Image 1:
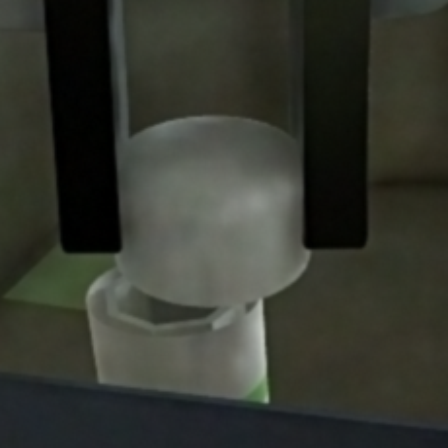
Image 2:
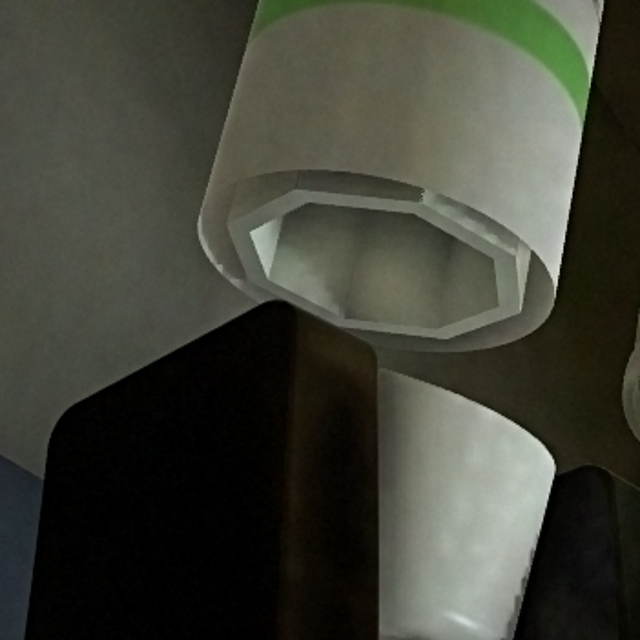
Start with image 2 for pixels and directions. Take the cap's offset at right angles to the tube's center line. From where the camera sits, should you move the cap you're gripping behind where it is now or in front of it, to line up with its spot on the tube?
In front
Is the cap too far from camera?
Yes
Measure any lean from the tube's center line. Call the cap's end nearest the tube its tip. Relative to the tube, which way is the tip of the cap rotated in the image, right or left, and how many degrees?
Right, 4.3 degrees
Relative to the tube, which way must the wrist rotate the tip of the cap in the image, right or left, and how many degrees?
Left, 4.3 degrees
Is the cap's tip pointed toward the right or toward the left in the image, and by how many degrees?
Toward the right, 4.3°
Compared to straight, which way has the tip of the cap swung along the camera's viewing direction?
Toward the camera
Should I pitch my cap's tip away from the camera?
Yes.
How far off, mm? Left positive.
-2.0 mm
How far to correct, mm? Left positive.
2.0 mm
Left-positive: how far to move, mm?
2.0 mm
